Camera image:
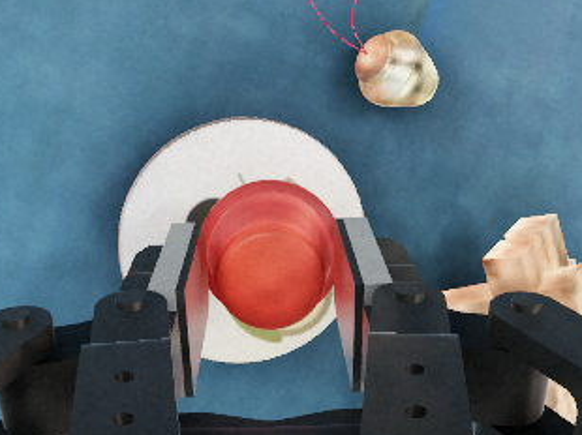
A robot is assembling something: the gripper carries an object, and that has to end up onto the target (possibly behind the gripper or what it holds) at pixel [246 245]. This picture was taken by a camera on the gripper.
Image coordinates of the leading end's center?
(270, 250)

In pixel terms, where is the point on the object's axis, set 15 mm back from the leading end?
(270, 266)

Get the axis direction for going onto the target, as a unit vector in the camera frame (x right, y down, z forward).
[-0.16, -0.13, 0.98]

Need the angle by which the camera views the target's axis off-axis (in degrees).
15

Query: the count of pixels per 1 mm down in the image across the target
3.5

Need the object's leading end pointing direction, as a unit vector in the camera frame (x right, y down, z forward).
[0.04, -0.14, 0.99]

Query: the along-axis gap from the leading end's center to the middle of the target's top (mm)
34

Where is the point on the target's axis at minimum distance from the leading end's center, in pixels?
(270, 275)

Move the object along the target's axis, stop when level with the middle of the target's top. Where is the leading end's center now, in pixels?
(245, 224)

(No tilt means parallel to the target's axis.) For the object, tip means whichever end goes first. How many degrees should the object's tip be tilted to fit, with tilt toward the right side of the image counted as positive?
-11°

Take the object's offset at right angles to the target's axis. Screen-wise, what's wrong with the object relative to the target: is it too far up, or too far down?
It's too far up on the screen.

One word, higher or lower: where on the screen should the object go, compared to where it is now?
lower
